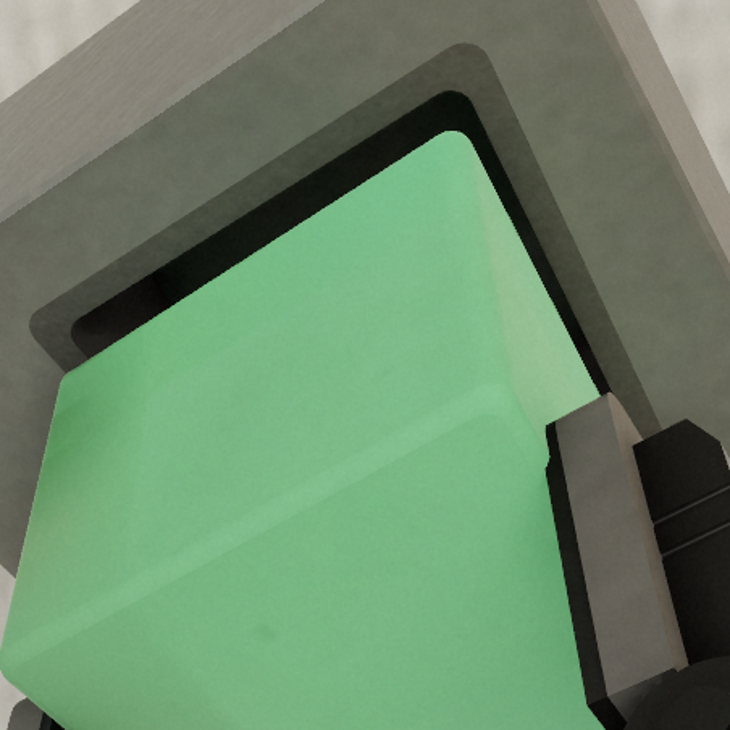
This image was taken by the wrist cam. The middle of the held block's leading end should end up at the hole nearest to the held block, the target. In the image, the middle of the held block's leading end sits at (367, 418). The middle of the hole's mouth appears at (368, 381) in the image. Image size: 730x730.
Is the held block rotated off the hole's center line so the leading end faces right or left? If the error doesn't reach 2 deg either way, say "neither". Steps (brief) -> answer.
Leading end at (367, 418)
50 mm back along its center line: (375, 709)
If it were straight, that would be at (349, 710)
The difference has a component of 26.0 px right
At about 10.1 px/mm, that's 26.0 / 10.1 = 2.6 mm
Its rear end leans asin(2.6 / 50) = 3° that way, so its leading end points left
Final answer: Left

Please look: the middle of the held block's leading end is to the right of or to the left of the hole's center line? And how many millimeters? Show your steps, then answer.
Leading end at (367, 418), hole at (368, 381)
Gap along the axis ≈ 8.6 mm
Pushed straight in, it lands at (369, 379)
Its miss has a component of 1.5 px right
Scale that way ≈ 7.78 px/mm
Offset = 1.5 / 7.78 = 0.2 mm
Final answer: 0.2 mm right
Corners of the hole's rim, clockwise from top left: (60, 329), (454, 83), (660, 431), (301, 600)
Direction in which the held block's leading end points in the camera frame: [-0.01, -0.71, 0.70]
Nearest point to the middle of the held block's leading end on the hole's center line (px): (365, 419)
